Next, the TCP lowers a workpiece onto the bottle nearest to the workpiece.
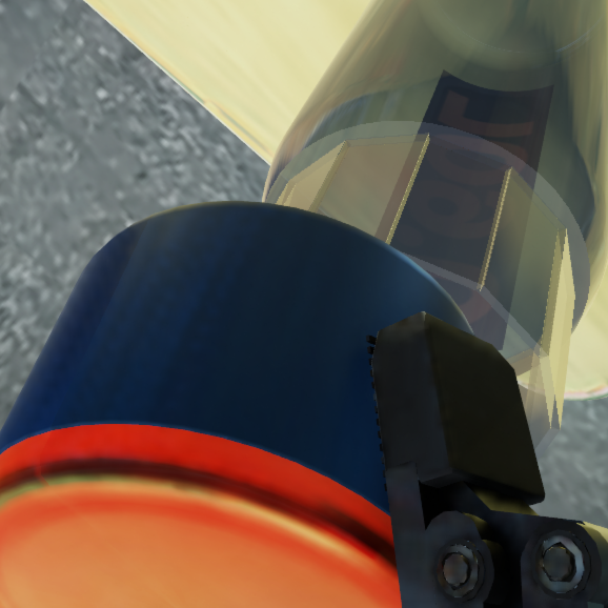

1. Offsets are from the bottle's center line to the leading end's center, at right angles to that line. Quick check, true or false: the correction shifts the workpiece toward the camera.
False
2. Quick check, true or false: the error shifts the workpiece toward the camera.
True
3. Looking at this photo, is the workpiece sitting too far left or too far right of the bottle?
It's sitting too far left.
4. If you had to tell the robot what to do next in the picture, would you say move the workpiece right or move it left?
I'd say move it right.
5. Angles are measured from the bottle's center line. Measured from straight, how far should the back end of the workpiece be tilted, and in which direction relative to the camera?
3°, toward the camera
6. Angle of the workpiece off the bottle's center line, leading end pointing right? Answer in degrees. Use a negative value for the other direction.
-7
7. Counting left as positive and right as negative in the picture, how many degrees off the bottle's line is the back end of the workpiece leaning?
-7°
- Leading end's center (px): (274, 361)
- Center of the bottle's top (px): (374, 386)
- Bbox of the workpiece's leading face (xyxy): [77, 199, 485, 487]
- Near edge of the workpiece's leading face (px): (325, 213)
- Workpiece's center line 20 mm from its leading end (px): (240, 473)
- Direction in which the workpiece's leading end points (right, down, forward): [0.22, -0.62, 0.75]
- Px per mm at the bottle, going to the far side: 4.3
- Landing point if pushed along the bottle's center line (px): (289, 330)
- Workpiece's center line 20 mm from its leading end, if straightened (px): (226, 463)
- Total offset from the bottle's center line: 16 mm
